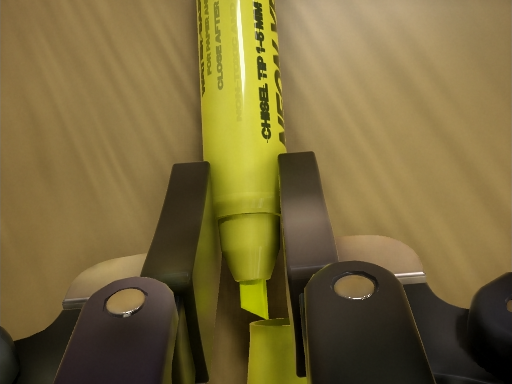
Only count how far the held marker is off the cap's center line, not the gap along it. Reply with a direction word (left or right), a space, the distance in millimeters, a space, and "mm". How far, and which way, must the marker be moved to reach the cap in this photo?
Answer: right 5 mm
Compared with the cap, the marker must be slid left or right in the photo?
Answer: Right
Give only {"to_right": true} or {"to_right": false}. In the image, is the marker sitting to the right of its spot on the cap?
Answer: {"to_right": false}
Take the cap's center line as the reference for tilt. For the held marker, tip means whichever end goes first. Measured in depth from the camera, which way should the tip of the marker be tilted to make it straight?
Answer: Away from the camera
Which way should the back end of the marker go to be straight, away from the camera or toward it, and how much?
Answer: Toward the camera, 5 degrees.
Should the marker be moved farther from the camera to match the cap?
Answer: Yes
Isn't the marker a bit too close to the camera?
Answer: Yes
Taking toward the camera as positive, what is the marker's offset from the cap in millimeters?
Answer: 10 mm
